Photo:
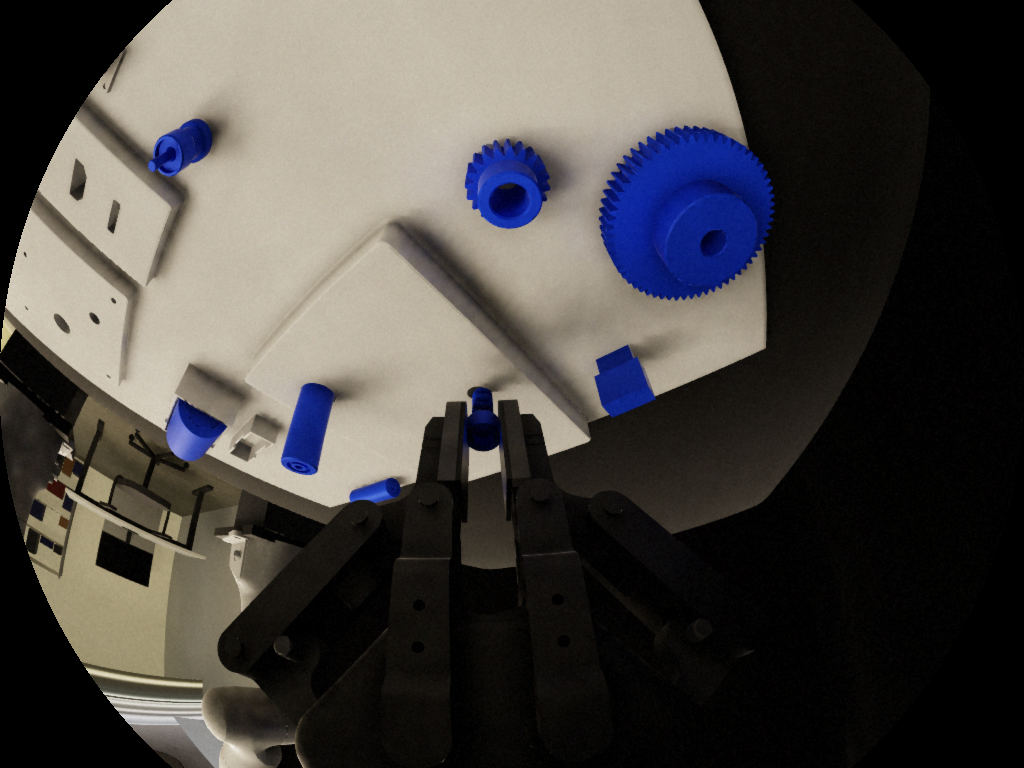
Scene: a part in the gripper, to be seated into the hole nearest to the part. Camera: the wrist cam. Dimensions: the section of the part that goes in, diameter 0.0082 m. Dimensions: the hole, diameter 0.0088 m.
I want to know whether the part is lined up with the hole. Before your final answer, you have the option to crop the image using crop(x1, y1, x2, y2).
crop(420, 350, 550, 480)
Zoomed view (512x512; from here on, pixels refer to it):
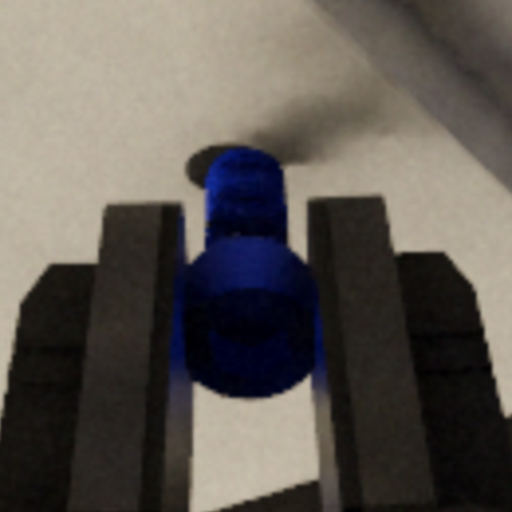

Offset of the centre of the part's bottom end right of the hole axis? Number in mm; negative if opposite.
2

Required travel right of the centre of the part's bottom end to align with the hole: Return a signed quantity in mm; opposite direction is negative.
-2

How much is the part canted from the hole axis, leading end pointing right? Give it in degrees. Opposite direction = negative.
0

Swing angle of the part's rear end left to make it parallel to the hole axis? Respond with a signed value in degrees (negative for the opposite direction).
0

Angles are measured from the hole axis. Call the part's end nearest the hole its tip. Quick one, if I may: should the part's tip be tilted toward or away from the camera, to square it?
Toward

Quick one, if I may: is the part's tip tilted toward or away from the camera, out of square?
Away

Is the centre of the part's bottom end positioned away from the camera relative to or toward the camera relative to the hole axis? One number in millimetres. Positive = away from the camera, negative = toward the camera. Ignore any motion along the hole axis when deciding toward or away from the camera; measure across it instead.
-3

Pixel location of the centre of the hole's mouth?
[228, 170]

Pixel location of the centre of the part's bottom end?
[245, 178]

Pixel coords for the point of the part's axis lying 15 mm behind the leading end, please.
[247, 259]

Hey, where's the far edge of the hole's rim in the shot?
[229, 194]

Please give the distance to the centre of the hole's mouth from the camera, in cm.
15.0 cm

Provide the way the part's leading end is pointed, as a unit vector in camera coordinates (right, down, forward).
[-0.08, -0.49, 0.87]

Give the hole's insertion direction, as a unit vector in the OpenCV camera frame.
[-0.07, -0.79, 0.61]

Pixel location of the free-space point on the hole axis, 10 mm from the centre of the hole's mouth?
[229, 248]

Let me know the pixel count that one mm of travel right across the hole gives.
9.3

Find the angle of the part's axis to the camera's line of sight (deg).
31

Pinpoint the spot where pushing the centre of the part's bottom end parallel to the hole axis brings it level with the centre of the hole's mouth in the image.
[245, 151]
